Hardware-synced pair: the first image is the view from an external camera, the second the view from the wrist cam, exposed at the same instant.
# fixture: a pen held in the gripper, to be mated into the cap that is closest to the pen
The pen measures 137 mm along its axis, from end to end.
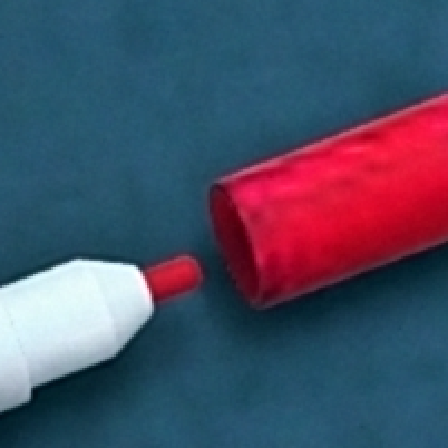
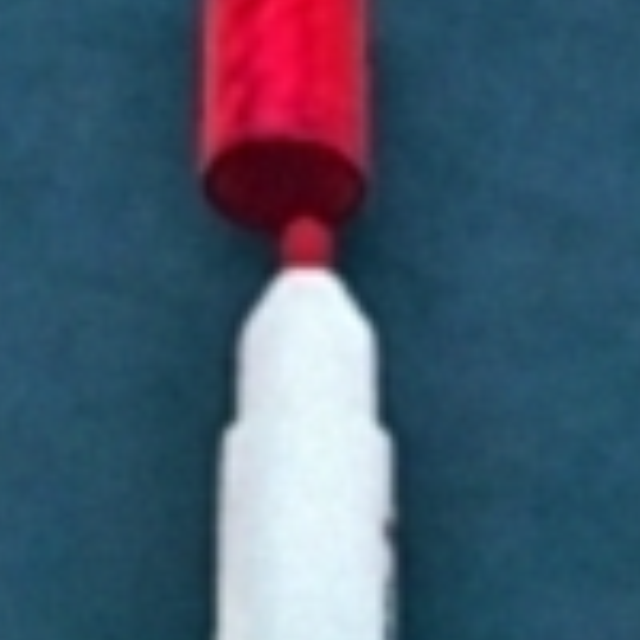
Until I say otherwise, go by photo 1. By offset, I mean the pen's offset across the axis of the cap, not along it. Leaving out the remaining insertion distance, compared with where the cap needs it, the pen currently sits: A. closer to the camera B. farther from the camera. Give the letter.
A

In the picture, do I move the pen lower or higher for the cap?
Move it higher in the picture.

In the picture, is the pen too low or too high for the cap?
It's too low in the picture.
